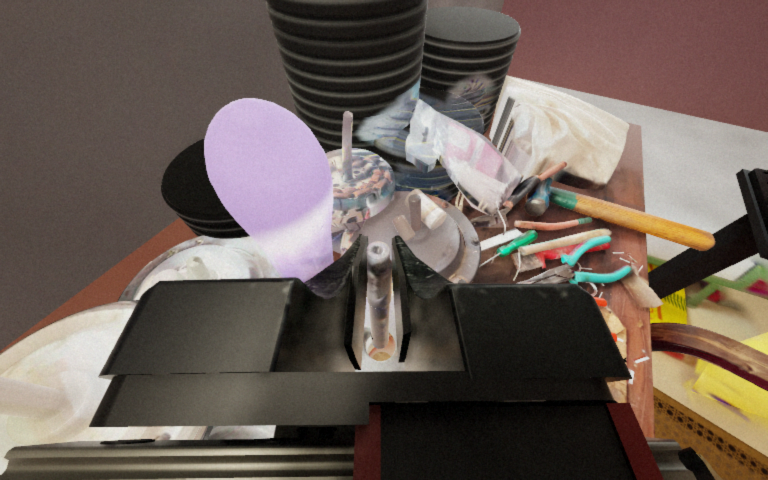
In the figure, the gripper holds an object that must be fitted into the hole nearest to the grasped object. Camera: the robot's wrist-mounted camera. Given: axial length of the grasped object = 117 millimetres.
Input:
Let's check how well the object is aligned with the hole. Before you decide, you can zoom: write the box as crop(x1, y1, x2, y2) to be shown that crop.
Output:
crop(330, 300, 430, 400)
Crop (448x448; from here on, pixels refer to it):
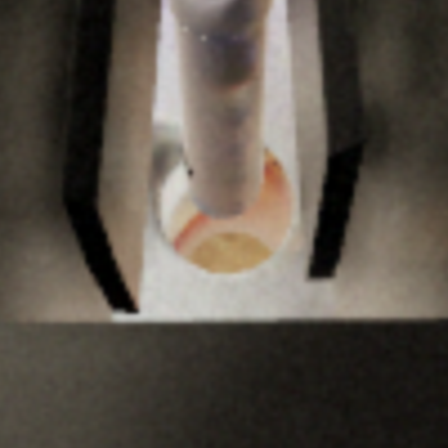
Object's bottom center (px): (224, 182)
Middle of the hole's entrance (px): (226, 201)
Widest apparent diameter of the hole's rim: 141 px
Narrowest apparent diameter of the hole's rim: 135 px
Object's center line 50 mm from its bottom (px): (221, 54)
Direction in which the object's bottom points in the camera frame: [0.00, 0.68, 0.74]
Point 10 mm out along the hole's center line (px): (225, 188)
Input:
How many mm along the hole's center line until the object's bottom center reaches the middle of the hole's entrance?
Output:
Unclear from nearly end-on: probably 2 to 29 mm. A look from the side would settle it.
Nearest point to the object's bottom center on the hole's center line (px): (224, 171)
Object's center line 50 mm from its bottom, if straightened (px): (219, 93)
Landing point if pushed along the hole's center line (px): (226, 211)
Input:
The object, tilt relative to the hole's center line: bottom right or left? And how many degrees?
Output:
0°
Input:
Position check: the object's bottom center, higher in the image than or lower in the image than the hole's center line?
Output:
Lower
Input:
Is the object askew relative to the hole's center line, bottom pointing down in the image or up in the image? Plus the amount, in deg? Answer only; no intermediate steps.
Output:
Down, 7°
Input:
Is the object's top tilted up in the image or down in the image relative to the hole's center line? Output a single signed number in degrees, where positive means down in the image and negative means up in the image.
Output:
-7
